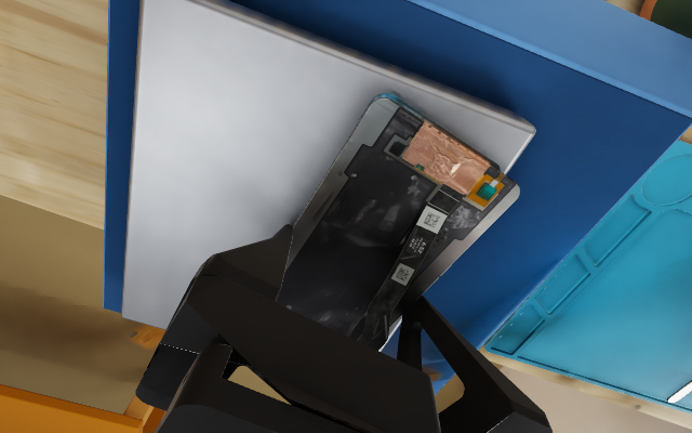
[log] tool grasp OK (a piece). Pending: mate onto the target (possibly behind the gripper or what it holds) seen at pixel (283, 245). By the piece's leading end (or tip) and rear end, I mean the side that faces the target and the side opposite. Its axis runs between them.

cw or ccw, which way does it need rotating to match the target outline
ccw

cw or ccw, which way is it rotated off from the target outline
cw

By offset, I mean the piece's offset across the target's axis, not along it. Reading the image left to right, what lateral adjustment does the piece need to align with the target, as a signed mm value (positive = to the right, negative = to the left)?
-35.9 mm

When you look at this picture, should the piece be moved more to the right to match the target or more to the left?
left

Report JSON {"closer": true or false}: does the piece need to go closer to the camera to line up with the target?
{"closer": true}

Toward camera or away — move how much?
2.8 mm toward the camera.

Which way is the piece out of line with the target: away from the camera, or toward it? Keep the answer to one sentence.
It is out of line away from the camera.
